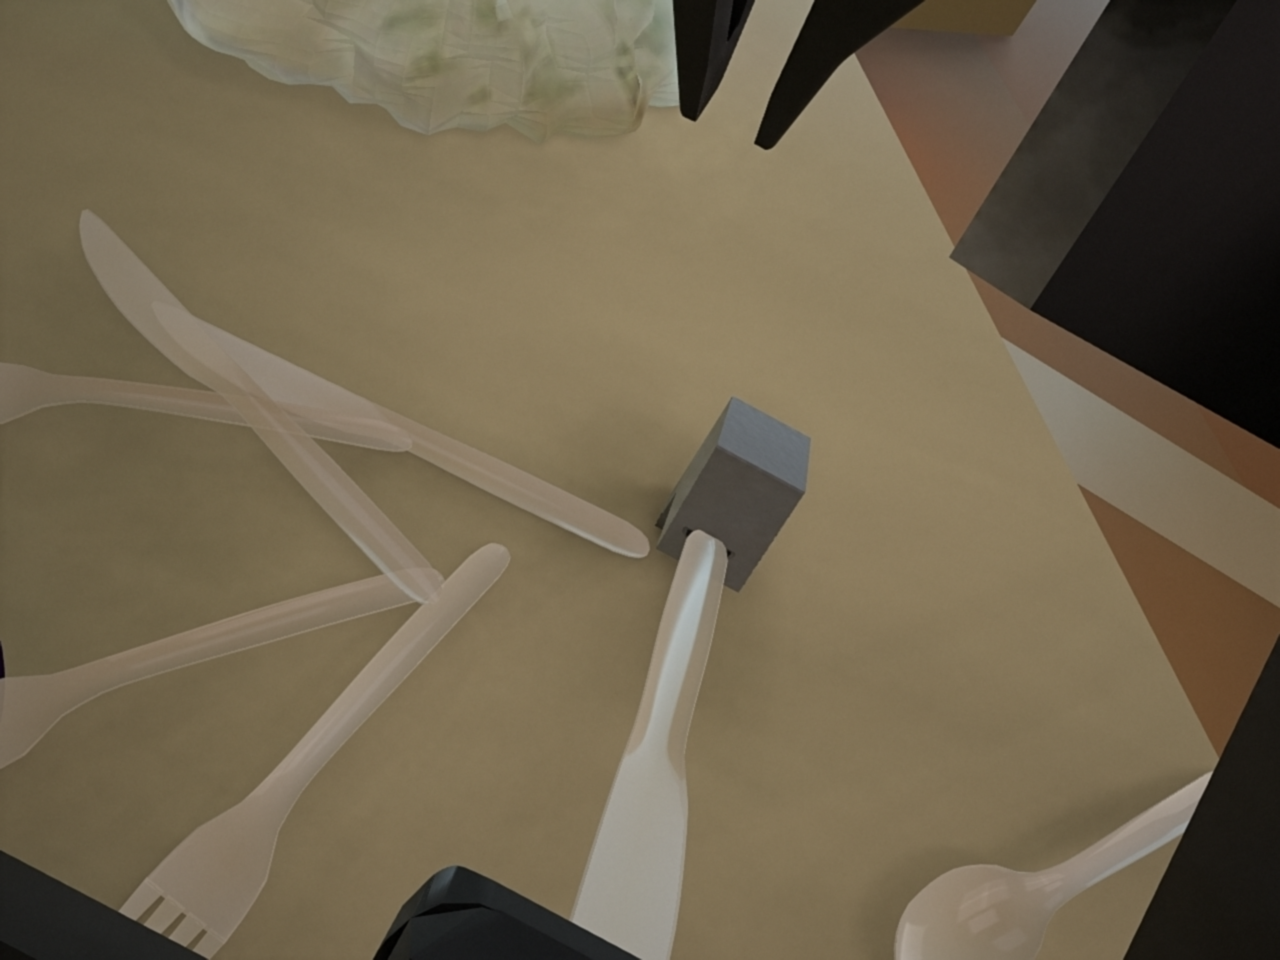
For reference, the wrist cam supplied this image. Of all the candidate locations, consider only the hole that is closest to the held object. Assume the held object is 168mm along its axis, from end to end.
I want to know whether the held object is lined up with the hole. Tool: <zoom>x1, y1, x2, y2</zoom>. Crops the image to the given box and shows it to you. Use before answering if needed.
<zoom>620, 480, 800, 660</zoom>
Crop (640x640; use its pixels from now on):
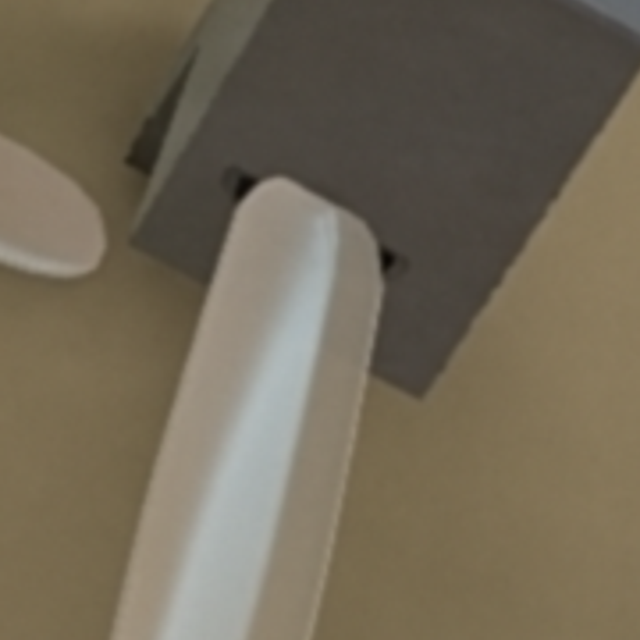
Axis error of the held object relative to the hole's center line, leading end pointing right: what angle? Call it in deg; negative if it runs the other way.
-1
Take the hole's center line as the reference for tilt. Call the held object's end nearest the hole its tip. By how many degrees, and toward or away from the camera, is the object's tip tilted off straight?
2 degrees, away from the camera.
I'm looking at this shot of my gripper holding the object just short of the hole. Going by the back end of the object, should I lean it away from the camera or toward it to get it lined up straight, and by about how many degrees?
Away from the camera, 2°
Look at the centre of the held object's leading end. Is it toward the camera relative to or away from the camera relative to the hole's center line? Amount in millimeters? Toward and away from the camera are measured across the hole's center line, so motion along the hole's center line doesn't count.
3.5 mm toward
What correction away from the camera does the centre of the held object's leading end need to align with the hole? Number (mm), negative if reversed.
3.5
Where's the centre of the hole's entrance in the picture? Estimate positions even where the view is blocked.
x=307, y=235
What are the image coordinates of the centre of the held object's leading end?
x=317, y=198
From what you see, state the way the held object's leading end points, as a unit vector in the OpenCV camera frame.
[0.17, -0.39, 0.91]
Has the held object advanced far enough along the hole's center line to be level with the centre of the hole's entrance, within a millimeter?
yes
